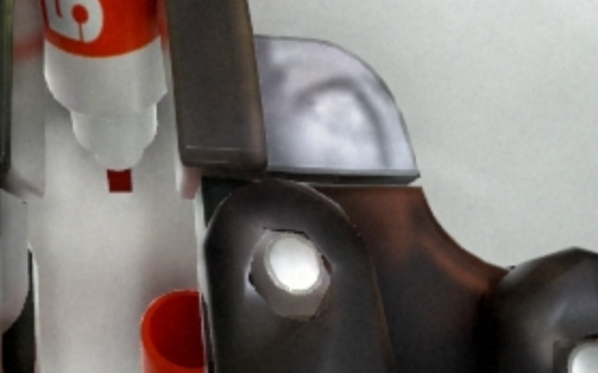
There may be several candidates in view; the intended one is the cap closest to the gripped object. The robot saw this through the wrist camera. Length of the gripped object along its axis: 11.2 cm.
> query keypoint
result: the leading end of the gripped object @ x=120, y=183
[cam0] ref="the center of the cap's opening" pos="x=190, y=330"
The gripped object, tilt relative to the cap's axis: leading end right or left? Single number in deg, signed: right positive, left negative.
-2
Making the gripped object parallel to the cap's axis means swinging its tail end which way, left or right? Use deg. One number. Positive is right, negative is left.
-2
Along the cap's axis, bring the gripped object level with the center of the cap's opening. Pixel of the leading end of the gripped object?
x=141, y=320
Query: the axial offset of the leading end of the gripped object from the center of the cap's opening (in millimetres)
26
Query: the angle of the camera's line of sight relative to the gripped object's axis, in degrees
39
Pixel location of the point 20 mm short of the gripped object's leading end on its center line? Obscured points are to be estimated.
x=109, y=79
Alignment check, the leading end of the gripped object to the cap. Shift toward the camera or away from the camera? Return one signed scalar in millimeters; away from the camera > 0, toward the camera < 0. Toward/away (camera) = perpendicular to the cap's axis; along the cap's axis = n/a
-2
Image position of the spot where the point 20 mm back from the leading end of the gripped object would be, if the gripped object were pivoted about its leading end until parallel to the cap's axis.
x=102, y=62
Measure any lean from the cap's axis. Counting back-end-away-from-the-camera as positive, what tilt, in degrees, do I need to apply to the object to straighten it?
10 degrees
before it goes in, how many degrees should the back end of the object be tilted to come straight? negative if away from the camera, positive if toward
-10°
